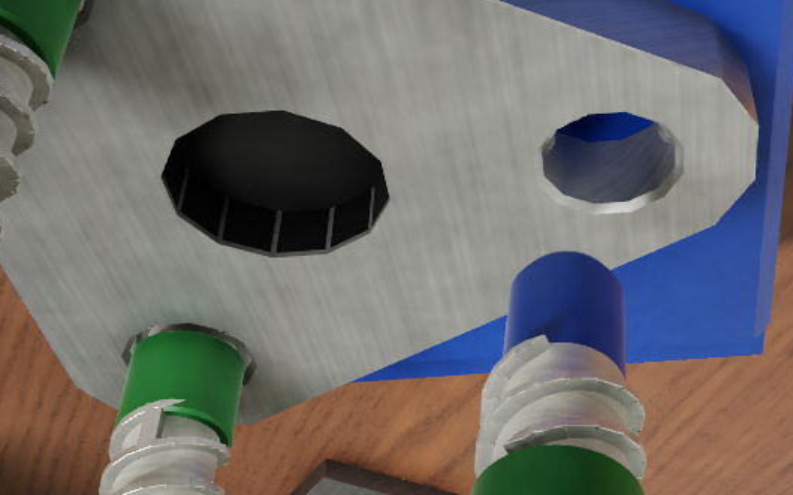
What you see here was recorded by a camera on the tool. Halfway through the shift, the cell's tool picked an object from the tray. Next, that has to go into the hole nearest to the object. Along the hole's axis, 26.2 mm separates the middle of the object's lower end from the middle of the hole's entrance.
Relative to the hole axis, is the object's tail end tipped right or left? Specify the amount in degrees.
3° left
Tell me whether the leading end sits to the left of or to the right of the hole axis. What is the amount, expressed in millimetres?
7.5 mm left
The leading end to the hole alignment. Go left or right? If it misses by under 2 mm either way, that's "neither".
Right
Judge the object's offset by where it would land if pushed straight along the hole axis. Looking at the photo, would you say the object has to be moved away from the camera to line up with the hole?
Yes
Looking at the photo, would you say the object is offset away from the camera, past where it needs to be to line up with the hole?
No
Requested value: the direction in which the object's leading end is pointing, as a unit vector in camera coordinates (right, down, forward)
[0.02, -0.54, 0.84]
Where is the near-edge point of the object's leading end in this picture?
(564, 245)
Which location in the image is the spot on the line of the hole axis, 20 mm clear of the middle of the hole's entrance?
(618, 266)
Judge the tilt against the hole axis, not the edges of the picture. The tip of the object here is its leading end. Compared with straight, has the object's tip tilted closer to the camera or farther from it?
Farther from the camera.
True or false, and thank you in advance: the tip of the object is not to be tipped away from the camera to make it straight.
True
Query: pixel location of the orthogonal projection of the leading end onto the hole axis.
(621, 301)
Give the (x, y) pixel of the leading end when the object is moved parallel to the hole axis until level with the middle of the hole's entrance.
(559, 148)
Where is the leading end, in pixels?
(567, 286)
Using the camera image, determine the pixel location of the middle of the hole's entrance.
(609, 165)
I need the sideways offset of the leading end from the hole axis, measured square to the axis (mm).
8.8
